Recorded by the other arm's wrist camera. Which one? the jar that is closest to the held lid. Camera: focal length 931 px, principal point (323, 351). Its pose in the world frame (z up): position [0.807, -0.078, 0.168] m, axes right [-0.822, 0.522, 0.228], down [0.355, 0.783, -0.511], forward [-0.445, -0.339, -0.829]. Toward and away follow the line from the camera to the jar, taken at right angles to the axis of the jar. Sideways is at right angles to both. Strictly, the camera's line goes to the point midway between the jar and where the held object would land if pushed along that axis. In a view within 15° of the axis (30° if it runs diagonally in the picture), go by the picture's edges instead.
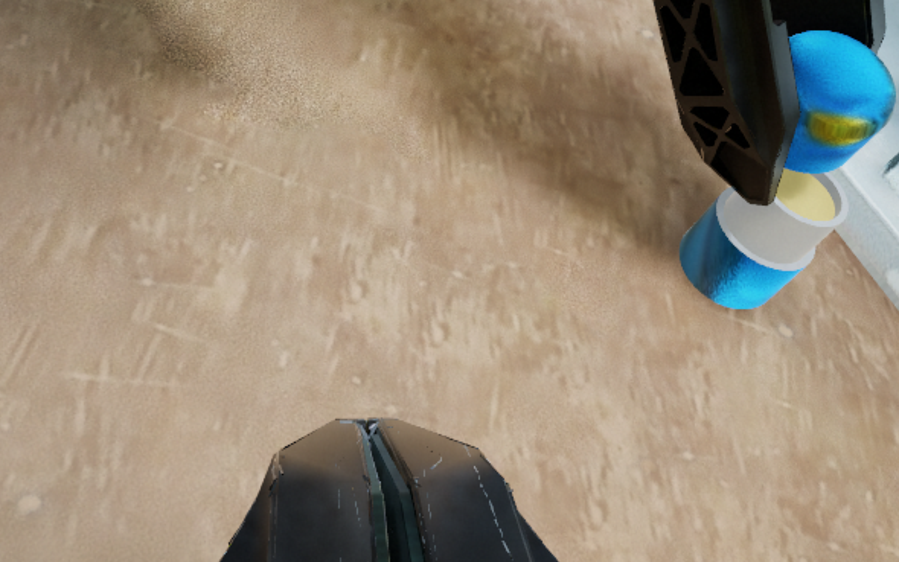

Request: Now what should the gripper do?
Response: Swing the held lid's upper end 11° away from the camera, pivoting on its leading end. Shift the held lid 14 mm right and 2 mm toward the camera. Then slide it straight on.
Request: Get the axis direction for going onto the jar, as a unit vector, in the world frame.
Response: [0.00, 0.00, -1.00]
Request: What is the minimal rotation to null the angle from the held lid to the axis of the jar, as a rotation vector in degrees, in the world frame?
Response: [4, -10, 0]
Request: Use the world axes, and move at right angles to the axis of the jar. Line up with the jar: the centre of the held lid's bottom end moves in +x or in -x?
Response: -x
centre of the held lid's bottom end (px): (795, 123)
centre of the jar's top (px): (804, 188)
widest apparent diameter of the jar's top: 100 px
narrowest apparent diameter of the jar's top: 57 px
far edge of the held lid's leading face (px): (826, 91)
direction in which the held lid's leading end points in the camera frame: [-0.11, 0.39, 0.92]
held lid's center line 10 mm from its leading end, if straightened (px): (819, 96)
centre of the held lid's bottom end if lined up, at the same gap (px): (834, 158)
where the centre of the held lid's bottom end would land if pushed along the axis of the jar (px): (767, 154)
